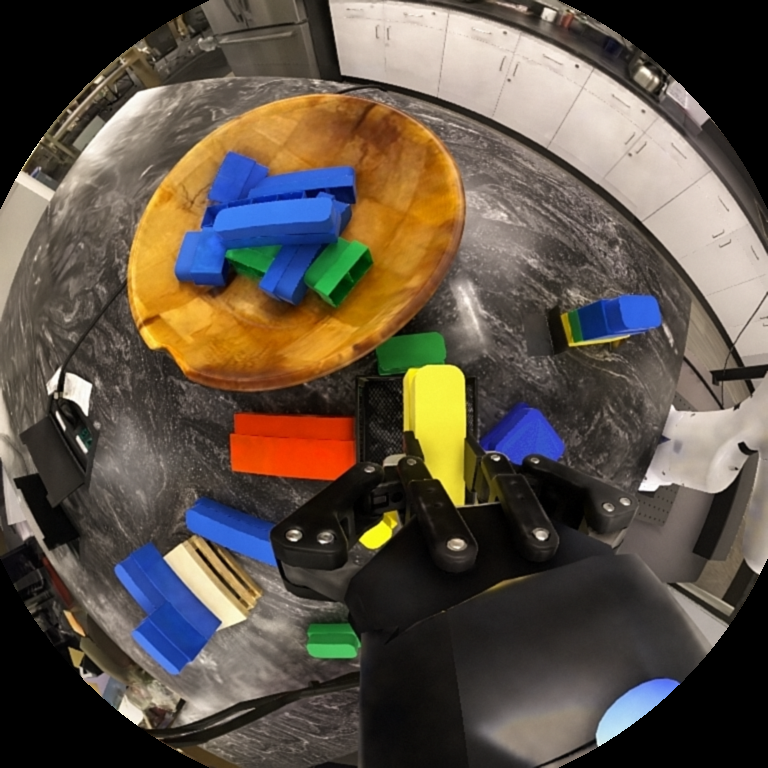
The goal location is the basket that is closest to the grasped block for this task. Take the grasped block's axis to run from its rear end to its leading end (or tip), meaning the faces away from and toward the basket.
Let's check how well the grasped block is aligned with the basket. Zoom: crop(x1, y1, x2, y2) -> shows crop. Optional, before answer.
crop(300, 300, 590, 590)
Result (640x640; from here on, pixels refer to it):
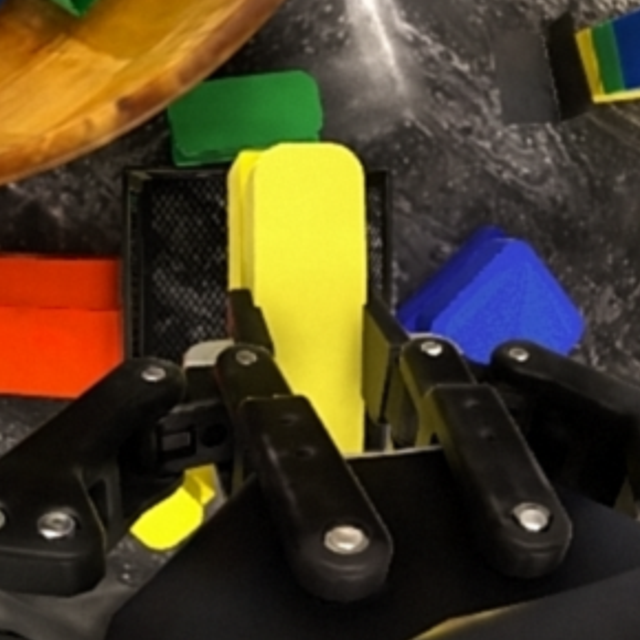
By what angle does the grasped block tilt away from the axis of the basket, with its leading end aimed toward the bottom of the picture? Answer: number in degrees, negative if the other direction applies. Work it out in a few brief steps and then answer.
Leading end at (275, 311)
50 mm back along its center line: (305, 325)
If it were straight, that would be at (298, 339)
The difference has a component of 14.0 px toward the top of the picture
At about 3.78 px/mm, that's 14.0 / 3.78 = 3.7 mm
Its rear end leans asin(3.7 / 50) = 4° that way, so its leading end points toward the bottom of the picture
=> +4
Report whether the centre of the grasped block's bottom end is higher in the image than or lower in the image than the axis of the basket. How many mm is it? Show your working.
Leading end at (275, 311), basket at (259, 317)
Gap along the axis ≈ 16.6 mm
Pushed straight in, it lands at (270, 304)
Its miss has a component of 12.6 px toward the top of the picture
Scale that way ≈ 2.73 px/mm
Offset = 12.6 / 2.73 = 4.6 mm
=> higher, 4.6 mm
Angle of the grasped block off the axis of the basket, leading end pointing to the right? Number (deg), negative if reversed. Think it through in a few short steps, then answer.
Leading end at (275, 311)
50 mm back along its center line: (305, 325)
If it were straight, that would be at (298, 339)
The difference has a component of 6.9 px to the right
At about 3.81 px/mm, that's 6.9 / 3.81 = 1.8 mm
Its rear end leans asin(1.8 / 50) = 2° that way, so its leading end points to the left
=> -2
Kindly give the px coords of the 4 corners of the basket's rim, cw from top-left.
(127, 170), (386, 169), (380, 448), (130, 455)
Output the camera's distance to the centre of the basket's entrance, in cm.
23.3 cm
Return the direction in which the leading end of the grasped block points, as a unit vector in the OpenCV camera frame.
[-0.02, 0.12, 0.99]
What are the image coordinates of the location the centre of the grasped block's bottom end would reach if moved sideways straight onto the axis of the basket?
(264, 325)
